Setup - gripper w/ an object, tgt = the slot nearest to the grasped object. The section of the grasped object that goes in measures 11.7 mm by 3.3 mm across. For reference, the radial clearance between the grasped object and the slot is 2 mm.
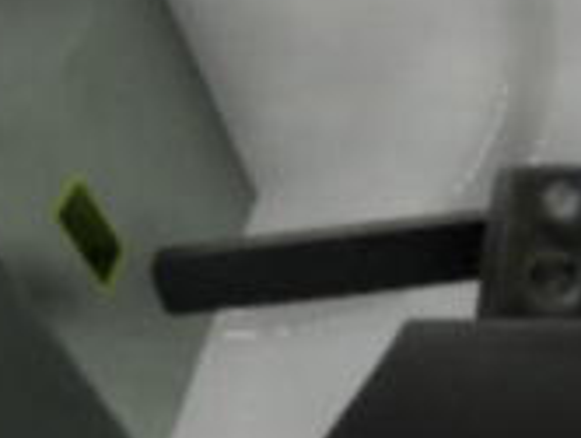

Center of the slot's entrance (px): (91, 233)
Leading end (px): (159, 283)
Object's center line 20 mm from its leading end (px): (288, 267)
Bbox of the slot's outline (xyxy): [57, 179, 122, 287]
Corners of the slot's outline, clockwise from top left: (79, 179), (122, 249), (104, 287), (57, 216)
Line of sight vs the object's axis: 67.6°
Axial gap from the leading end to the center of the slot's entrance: 7.9 mm
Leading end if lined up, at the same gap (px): (140, 228)
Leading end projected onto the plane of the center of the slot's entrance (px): (111, 287)

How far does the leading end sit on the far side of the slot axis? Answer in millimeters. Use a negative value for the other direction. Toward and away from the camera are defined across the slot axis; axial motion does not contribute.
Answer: 5.4

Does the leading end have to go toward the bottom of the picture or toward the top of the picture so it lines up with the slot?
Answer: Up

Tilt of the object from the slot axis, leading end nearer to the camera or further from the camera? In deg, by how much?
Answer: 7.1° nearer

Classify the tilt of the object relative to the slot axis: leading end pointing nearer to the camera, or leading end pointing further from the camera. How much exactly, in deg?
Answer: 7.1° nearer

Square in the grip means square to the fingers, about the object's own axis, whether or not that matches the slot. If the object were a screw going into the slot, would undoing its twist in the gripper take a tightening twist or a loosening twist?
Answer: It would take a loosening twist of 8.6 degrees.

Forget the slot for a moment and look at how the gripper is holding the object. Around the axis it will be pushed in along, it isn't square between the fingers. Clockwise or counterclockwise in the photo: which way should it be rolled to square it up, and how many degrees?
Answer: counterclockwise, 8.6 degrees

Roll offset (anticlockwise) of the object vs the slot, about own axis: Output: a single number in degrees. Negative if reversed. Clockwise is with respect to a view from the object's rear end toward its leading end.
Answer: -10.1

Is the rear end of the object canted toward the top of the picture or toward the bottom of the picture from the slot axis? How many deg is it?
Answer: 1.5° up
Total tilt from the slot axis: 7.3°
